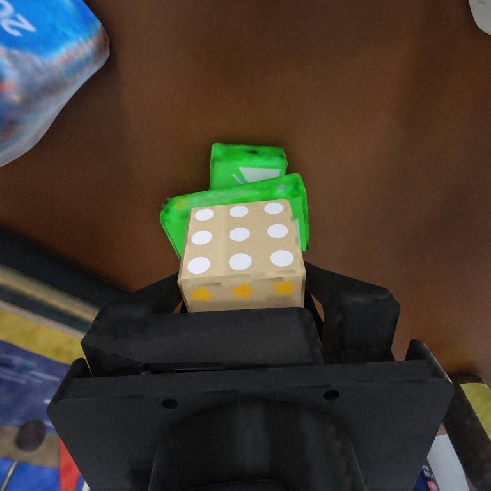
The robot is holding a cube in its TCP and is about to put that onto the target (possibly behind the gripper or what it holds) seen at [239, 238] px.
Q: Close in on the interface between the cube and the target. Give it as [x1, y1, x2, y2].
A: [130, 110, 410, 390]
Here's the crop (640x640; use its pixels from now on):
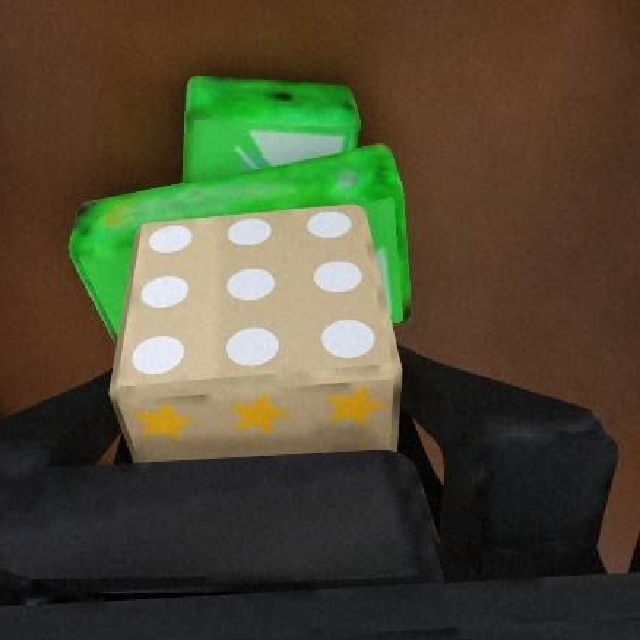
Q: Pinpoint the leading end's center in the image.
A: [259, 294]
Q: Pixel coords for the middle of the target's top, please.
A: [250, 292]
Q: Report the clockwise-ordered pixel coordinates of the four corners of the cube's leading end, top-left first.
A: [137, 220], [362, 199], [361, 355], [176, 371]
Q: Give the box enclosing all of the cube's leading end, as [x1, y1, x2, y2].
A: [137, 199, 362, 371]
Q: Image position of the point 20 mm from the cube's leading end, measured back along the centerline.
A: [261, 350]
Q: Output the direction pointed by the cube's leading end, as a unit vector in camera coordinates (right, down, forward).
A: [-0.03, -0.68, 0.73]
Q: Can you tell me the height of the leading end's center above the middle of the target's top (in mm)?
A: 4.9
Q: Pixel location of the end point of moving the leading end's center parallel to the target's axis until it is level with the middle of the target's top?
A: [258, 282]
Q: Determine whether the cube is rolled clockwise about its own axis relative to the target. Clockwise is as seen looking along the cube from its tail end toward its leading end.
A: yes
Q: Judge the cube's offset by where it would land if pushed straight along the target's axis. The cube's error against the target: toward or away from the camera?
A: Toward
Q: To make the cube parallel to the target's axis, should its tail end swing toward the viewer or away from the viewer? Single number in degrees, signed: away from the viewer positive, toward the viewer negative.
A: 0
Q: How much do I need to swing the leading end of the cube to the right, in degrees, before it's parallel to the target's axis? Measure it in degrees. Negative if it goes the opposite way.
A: -1
